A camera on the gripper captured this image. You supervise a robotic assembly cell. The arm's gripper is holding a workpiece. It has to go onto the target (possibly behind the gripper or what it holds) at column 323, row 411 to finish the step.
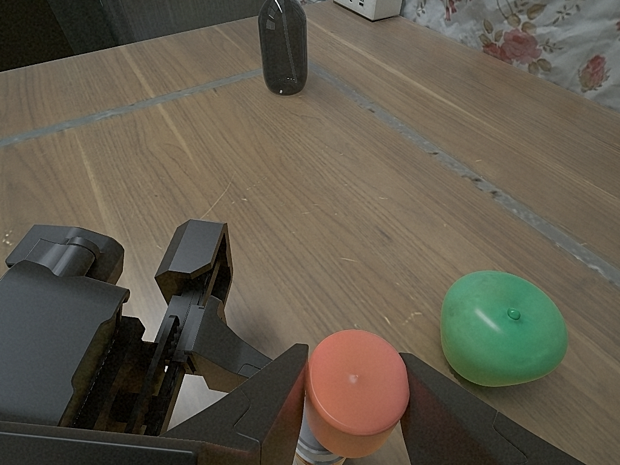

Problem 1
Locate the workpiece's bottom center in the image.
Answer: (349,406)
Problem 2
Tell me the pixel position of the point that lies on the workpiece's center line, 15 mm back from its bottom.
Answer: (354,389)
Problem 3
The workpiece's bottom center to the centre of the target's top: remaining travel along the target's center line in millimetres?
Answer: Unclear from nearly end-on: about 0 to 13 mm. A look from the side would help.
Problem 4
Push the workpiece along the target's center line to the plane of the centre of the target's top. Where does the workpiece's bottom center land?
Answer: (346,414)
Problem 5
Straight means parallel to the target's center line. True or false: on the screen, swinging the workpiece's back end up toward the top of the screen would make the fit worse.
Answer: True
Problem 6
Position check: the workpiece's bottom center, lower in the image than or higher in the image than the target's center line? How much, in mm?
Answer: lower, 0.7 mm
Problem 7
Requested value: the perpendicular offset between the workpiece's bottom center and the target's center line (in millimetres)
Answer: 7.7 mm
